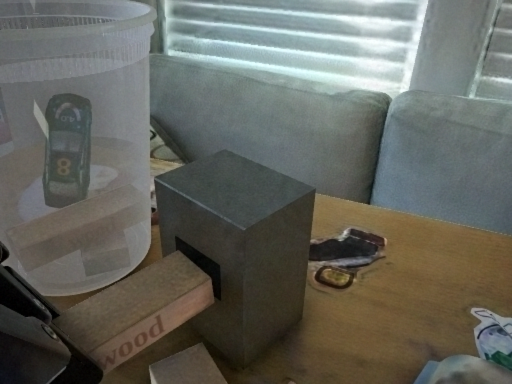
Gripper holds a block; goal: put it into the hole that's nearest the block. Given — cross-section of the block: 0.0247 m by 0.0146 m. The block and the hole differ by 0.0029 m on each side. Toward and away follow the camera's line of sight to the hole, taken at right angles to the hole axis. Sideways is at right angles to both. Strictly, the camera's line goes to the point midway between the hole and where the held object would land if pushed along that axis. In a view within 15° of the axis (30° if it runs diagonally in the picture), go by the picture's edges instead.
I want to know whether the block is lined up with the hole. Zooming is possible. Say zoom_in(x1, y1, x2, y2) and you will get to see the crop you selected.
zoom_in(60, 154, 290, 384)
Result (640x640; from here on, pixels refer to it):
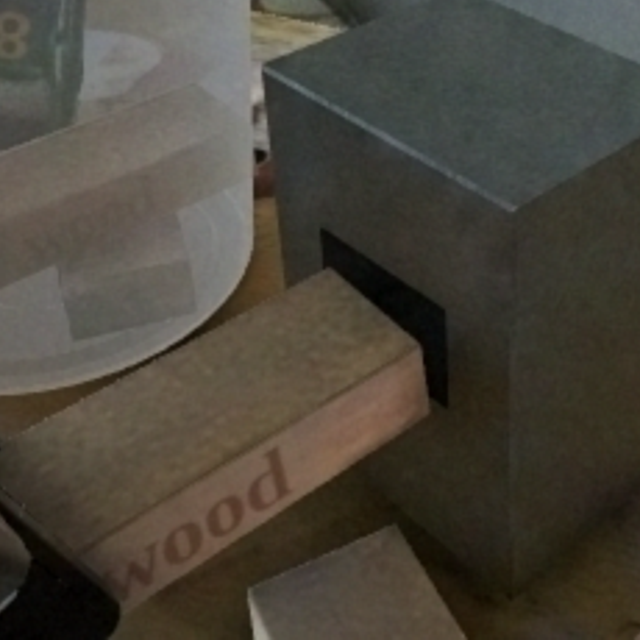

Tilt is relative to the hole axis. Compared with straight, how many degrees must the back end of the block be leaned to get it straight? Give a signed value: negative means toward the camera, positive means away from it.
-7°

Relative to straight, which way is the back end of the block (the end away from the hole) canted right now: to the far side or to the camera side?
Far side

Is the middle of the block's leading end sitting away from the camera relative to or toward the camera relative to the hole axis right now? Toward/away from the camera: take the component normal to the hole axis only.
toward

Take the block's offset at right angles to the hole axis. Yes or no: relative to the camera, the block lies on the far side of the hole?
No

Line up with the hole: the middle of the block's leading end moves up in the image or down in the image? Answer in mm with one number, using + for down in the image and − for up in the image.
-3

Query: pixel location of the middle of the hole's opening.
(382, 316)

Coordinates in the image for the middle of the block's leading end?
(379, 338)

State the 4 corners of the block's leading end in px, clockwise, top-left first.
(329, 264), (422, 343), (432, 414), (342, 333)

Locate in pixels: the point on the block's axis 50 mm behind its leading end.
(67, 523)

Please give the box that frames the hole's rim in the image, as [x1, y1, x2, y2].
[319, 225, 448, 410]

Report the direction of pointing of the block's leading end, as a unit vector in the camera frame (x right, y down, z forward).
[0.75, -0.38, 0.54]

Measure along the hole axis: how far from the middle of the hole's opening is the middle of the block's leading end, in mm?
5 mm

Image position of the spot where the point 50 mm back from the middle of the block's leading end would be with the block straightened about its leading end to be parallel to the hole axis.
(77, 524)

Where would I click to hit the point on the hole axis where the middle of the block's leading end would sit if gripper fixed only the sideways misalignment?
(359, 329)

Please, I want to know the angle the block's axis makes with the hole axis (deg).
7°
